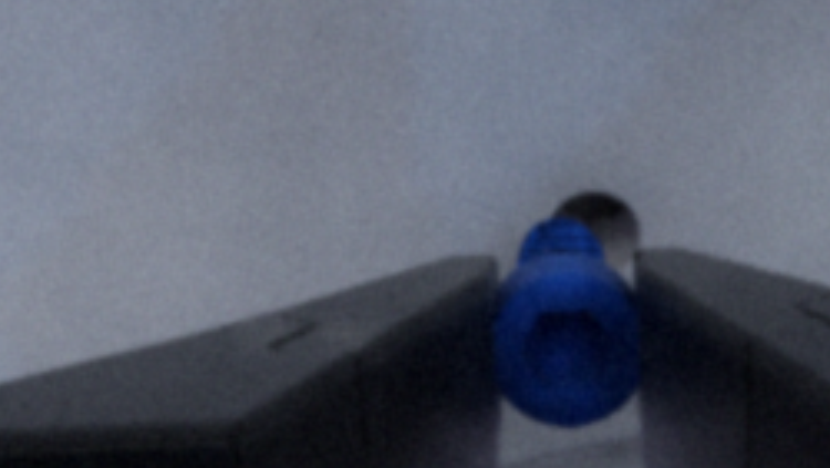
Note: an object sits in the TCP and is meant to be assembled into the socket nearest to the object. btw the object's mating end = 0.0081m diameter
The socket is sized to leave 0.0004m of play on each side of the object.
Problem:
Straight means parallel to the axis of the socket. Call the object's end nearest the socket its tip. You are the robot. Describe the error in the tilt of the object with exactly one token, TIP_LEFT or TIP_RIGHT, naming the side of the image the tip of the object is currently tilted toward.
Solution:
TIP_LEFT

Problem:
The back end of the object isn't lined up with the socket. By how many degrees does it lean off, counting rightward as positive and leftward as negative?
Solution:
+3°

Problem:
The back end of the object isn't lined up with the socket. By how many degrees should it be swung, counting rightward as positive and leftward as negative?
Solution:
-3°

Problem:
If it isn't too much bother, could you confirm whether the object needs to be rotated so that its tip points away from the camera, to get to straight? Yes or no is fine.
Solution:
No

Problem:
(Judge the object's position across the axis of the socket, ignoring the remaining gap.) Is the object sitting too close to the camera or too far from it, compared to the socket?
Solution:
Too close

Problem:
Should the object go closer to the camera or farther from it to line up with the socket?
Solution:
Farther

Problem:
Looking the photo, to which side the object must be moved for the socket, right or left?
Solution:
Right

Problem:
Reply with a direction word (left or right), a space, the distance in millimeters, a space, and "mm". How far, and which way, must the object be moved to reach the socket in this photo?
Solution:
right 3 mm

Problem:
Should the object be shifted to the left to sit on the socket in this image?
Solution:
No
